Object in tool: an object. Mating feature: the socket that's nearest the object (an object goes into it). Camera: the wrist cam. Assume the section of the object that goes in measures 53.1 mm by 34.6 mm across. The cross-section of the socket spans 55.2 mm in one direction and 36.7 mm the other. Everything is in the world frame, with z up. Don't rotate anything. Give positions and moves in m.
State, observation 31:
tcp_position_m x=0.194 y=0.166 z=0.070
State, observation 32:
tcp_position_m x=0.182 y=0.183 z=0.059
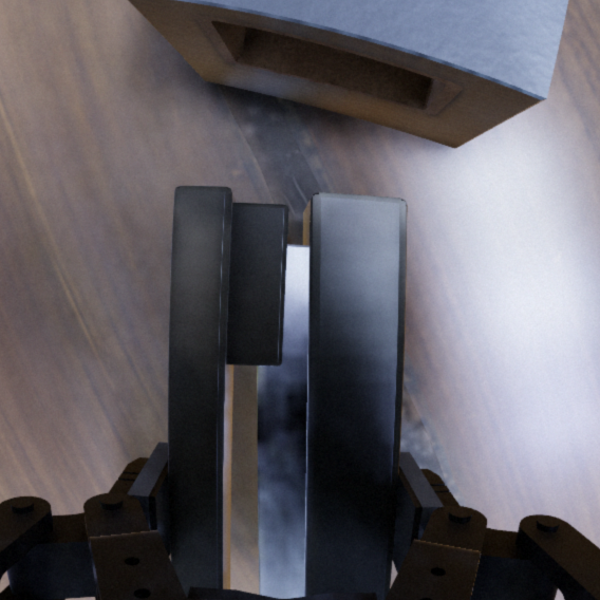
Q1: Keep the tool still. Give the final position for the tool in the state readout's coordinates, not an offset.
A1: x=0.182 y=0.183 z=0.059

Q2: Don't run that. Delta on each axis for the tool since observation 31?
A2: x=-0.012 y=0.017 z=-0.011

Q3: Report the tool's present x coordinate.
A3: 0.182 m
